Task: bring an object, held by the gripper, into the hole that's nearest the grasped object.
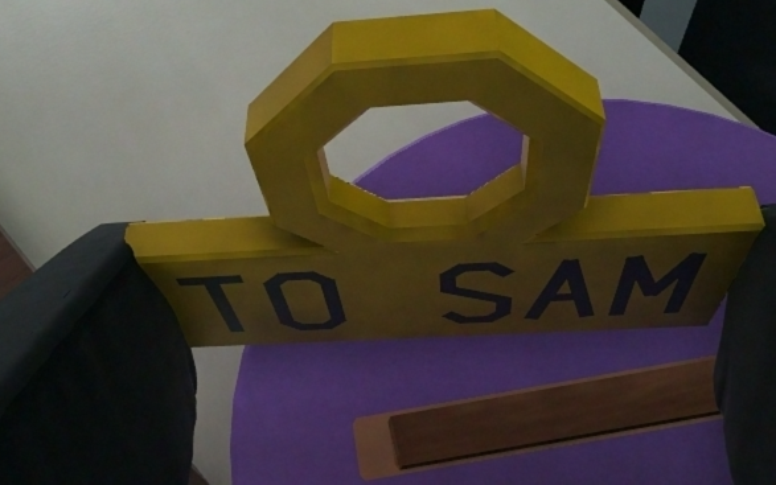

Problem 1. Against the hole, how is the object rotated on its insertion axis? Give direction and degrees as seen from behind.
Clockwise 8.4°
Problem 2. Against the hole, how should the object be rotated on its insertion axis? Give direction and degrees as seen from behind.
Anticlockwise 8.4°
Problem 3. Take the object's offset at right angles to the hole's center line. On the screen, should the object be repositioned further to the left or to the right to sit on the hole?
It should be repositioned further to the right.
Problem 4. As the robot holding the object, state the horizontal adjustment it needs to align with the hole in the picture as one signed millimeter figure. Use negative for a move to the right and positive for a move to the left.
-19.8 mm
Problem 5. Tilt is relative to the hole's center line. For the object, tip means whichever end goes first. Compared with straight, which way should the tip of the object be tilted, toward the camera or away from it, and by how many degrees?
Away from the camera, 1.8°
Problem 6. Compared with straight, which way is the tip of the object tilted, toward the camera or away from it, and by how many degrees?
Toward the camera, 1.8°
